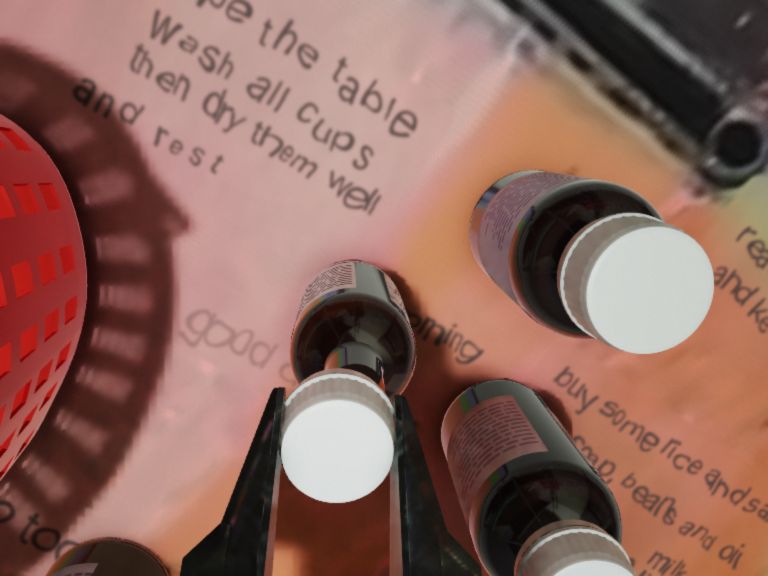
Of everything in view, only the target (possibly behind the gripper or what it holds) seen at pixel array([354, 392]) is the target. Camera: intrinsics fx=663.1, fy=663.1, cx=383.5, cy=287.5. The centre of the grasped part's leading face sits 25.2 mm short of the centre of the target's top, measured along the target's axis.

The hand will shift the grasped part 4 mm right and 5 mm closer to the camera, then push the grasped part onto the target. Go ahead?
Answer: No. That move goes the wrong way. Shift the grasped part 4 mm right and 5 mm farther from the camera. Then slide it straight on.
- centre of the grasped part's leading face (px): (337, 417)
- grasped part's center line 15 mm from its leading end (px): (337, 452)
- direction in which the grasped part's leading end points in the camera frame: [-0.06, -0.23, 0.97]
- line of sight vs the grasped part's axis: 24°
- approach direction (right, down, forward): [-0.06, -0.22, 0.97]
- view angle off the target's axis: 22°
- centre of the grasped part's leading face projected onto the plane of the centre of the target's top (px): (338, 373)
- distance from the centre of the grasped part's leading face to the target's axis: 6 mm
